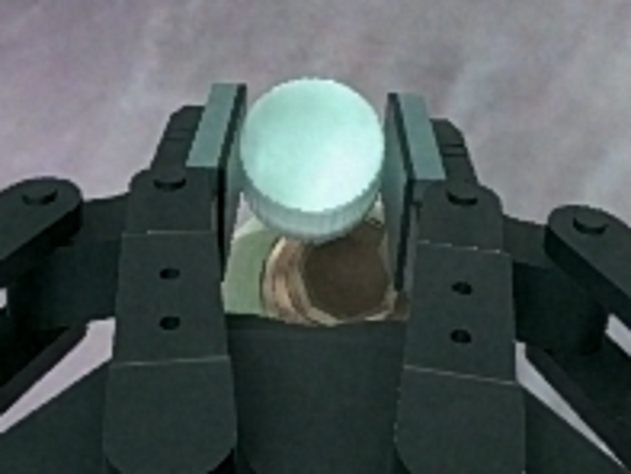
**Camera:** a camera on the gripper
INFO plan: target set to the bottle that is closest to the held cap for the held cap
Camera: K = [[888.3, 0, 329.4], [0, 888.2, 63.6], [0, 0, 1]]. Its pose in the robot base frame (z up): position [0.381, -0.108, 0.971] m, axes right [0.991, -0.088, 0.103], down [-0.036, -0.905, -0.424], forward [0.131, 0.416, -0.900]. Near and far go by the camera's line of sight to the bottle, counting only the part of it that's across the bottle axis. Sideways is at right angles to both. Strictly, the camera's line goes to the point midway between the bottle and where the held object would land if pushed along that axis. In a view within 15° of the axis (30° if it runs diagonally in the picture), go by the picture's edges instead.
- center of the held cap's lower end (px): (311,174)
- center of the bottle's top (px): (351,267)
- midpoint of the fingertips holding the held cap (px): (314,145)
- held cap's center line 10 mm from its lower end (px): (311,154)
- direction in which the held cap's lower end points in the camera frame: [-0.03, 0.49, 0.87]
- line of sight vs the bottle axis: 14°
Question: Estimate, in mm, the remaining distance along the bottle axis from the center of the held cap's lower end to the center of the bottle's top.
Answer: Can't tell exactly when looking along the axis: roughly 0 to 19 mm. A look from the side would help.
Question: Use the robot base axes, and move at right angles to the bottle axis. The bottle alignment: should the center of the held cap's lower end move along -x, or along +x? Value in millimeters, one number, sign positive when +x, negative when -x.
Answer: 9
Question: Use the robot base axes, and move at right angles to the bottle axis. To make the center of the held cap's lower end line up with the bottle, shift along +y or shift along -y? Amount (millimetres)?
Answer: 16 mm -y
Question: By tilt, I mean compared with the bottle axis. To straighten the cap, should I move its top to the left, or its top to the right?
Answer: Top to the right
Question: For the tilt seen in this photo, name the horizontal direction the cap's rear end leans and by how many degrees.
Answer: Left, 5°
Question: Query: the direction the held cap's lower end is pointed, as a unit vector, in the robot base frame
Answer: [0.07, -0.07, -0.99]
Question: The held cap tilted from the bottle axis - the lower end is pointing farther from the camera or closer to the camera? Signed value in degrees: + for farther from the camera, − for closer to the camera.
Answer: -2
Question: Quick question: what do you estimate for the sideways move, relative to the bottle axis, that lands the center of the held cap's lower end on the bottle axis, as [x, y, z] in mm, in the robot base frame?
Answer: [8.7, -16.1, 0.0]
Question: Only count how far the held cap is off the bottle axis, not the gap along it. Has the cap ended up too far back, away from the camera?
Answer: Yes
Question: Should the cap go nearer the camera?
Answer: Yes
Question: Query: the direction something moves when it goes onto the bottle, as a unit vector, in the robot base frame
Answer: [0.00, 0.00, -1.00]
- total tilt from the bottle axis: 6°
